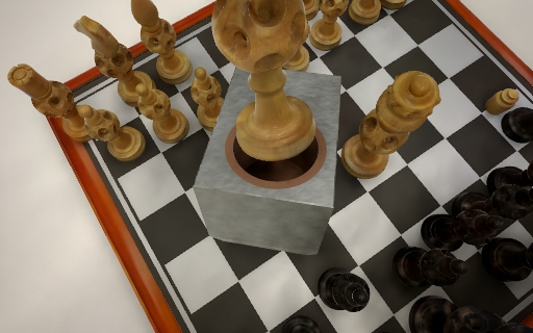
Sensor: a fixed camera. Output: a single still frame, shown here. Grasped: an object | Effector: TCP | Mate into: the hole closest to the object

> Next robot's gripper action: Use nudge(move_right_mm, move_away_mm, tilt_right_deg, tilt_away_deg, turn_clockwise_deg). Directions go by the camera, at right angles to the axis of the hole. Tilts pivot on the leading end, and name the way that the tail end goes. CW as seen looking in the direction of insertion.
nudge(0.0, 0.3, 9, -4, 0)
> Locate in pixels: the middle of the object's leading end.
(276,133)
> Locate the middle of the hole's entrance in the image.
(275,145)
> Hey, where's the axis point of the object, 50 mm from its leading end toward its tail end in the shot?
(258,28)
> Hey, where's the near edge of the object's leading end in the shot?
(274,162)
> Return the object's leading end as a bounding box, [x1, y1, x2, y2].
[238, 107, 315, 162]
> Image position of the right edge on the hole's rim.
(318,147)
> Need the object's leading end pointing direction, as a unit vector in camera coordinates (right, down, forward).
[0.14, 0.64, 0.76]
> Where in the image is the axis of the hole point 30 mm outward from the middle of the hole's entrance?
(277,99)
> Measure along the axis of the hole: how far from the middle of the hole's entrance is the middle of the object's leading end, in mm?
9.5 mm
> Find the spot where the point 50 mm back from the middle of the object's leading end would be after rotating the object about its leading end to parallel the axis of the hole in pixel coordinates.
(280,32)
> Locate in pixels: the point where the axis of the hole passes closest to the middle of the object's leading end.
(276,132)
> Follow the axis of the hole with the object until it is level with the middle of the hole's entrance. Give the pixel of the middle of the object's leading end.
(275,146)
